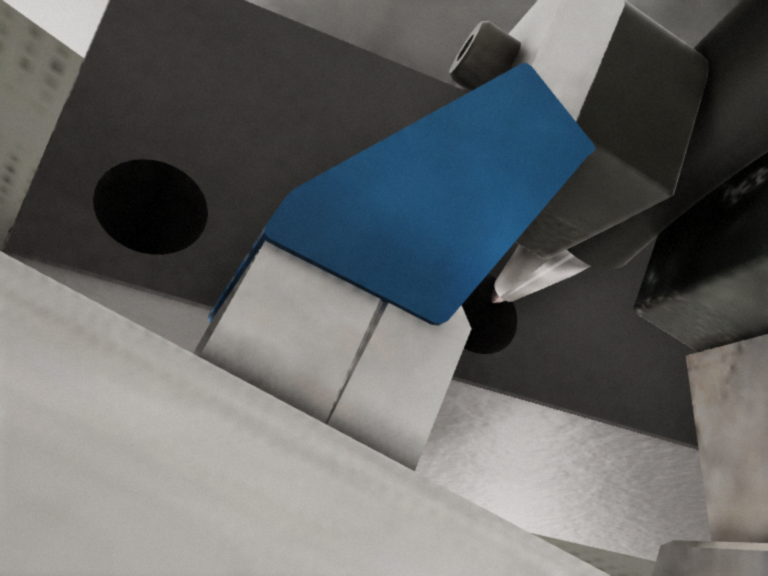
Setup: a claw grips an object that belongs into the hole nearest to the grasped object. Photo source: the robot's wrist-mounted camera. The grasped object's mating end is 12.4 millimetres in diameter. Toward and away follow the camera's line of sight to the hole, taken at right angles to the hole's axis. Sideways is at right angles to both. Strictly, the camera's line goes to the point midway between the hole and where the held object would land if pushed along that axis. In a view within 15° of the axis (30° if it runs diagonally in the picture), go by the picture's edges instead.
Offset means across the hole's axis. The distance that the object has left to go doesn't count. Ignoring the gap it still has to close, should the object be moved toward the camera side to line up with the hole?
No
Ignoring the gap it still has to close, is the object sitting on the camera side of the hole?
Yes
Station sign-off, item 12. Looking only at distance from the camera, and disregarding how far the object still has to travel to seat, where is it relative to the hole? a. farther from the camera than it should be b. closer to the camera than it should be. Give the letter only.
b
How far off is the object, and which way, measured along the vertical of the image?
0.7 mm toward the bottom
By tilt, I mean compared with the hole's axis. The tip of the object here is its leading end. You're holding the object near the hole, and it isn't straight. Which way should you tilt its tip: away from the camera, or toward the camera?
away
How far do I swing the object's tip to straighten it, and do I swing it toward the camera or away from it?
3.3°, away from the camera
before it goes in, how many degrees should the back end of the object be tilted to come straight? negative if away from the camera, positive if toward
+3.3°
